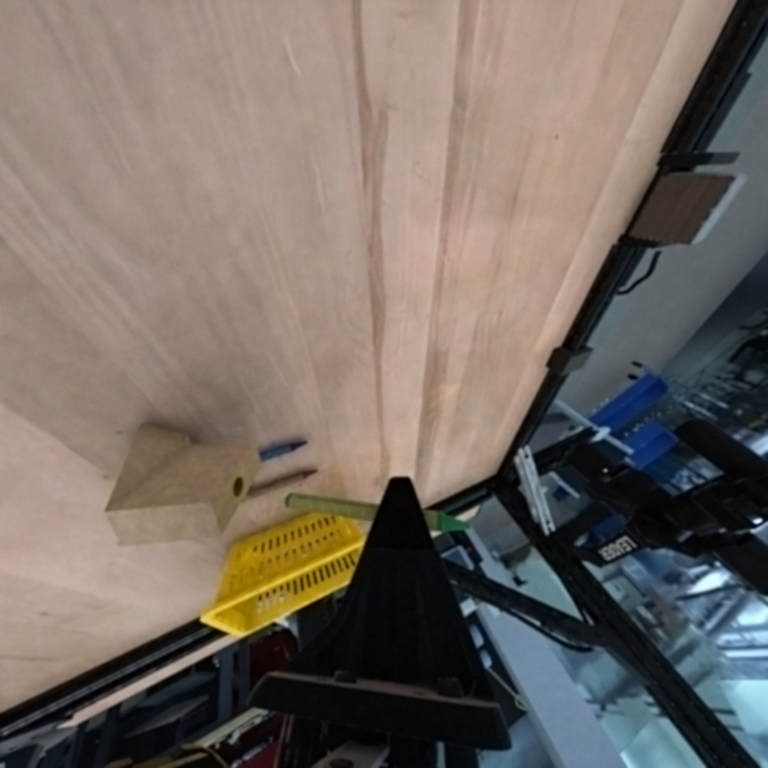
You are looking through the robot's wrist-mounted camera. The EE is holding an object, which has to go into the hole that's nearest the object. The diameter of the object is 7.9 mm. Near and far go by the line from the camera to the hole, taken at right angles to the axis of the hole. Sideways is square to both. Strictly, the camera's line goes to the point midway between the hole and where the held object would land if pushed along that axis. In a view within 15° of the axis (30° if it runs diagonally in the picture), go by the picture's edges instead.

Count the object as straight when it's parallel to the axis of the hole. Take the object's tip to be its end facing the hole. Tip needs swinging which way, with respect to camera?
Toward the camera.

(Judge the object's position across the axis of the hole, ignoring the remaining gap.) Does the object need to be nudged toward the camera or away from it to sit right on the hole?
Away from it

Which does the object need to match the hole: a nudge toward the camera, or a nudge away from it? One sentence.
It needs a nudge away from the camera.

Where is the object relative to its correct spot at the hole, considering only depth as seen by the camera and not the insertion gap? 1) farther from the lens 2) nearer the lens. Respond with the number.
2

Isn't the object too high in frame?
No

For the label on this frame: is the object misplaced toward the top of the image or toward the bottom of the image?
Bottom

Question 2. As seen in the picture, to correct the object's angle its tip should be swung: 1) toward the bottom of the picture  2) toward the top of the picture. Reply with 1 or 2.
1
